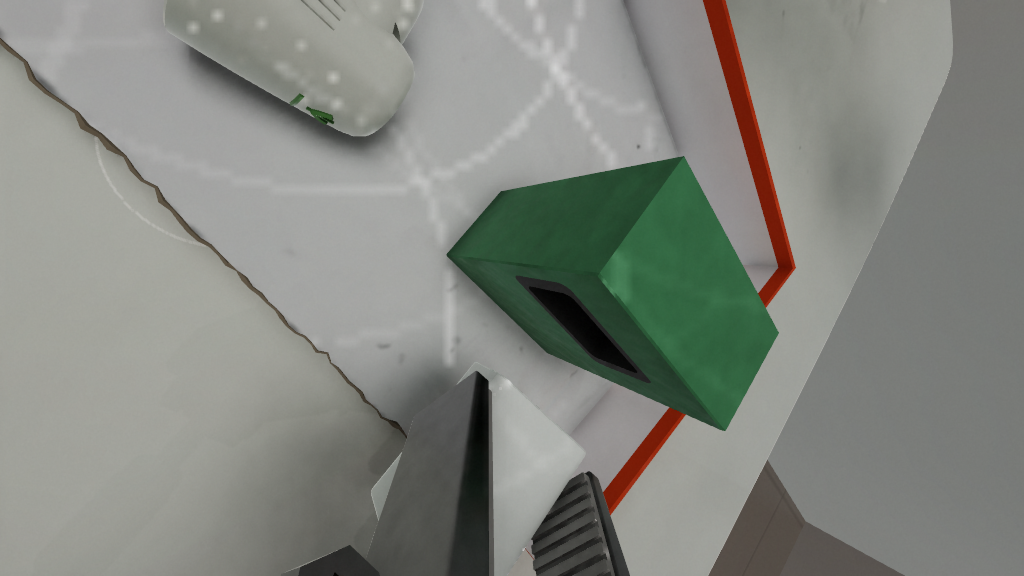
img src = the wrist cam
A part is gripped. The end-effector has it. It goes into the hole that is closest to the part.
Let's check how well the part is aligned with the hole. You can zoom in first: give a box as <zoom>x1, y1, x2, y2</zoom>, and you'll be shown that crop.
<zoom>460, 240, 710, 490</zoom>
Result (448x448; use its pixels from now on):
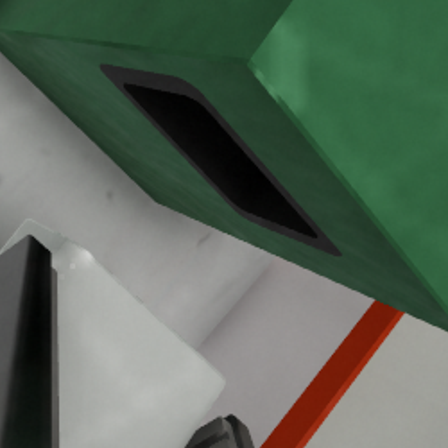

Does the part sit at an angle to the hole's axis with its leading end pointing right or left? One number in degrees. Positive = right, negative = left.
1

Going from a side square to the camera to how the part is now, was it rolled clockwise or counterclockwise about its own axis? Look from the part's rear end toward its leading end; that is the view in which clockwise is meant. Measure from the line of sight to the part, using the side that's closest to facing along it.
clockwise

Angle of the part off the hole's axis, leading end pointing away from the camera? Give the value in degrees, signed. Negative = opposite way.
3

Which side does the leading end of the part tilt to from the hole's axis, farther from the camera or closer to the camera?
farther

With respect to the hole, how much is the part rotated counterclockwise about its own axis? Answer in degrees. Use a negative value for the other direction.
6

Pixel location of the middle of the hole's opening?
[220, 161]

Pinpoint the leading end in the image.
[127, 296]

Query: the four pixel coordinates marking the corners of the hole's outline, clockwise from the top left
[117, 81], [196, 97], [323, 242], [238, 208]

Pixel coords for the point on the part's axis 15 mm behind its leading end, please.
[74, 369]

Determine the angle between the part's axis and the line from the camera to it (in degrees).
85°

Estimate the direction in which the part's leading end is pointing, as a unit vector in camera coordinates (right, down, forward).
[0.61, -0.74, 0.29]

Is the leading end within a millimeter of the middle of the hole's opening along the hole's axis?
no

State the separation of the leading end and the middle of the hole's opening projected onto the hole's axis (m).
0.0295 m

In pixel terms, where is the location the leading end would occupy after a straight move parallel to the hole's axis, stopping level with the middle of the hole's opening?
[220, 164]
